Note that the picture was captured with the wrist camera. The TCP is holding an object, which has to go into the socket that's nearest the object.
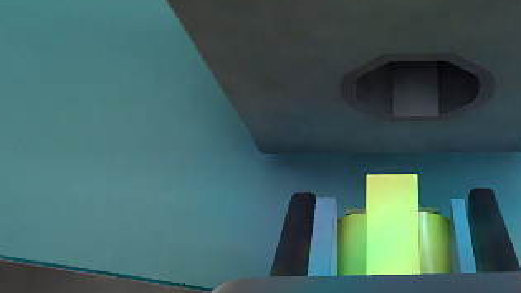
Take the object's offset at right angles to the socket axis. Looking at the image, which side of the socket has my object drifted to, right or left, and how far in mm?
Left, 4.3 mm

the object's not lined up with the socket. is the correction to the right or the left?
to the right

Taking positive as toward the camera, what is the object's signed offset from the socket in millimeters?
+6.3 mm

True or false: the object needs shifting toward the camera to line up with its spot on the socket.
False

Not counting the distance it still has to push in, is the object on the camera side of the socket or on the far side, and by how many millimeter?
On the camera side, 6.3 mm.

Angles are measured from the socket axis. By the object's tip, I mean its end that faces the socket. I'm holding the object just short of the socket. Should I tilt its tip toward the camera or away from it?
Toward the camera.

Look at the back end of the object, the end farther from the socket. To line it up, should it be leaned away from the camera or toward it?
Away
